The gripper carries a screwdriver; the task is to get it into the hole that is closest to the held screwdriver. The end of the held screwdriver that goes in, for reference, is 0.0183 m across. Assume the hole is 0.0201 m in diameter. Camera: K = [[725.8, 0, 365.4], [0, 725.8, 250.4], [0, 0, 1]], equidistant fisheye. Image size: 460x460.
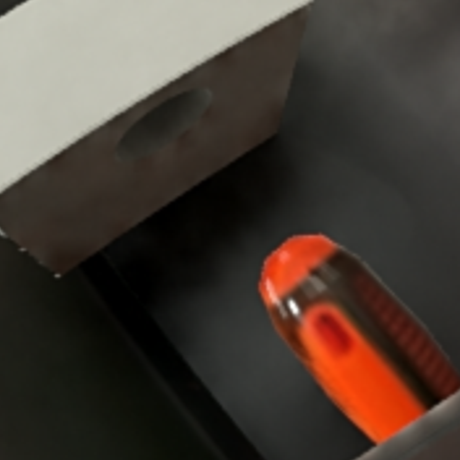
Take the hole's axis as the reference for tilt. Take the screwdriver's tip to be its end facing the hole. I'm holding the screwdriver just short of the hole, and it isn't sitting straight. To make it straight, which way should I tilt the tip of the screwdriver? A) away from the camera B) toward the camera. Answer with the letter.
A
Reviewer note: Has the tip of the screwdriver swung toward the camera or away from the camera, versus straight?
The tip has swung 6.2° toward the camera.
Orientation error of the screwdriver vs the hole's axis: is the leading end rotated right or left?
Left
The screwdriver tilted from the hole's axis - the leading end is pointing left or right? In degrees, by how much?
Left, 5.3°
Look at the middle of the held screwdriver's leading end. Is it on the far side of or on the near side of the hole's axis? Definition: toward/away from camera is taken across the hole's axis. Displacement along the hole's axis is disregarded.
Near side
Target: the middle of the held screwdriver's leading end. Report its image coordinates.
(278, 248)
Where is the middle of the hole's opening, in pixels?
(163, 125)
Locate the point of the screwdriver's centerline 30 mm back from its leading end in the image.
(399, 386)
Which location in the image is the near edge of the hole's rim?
(151, 109)
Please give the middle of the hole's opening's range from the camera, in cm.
12.7 cm
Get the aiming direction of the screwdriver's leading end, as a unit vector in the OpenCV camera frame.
[-0.65, -0.76, -0.09]
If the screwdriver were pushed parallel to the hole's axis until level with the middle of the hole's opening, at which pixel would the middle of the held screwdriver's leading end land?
(178, 105)
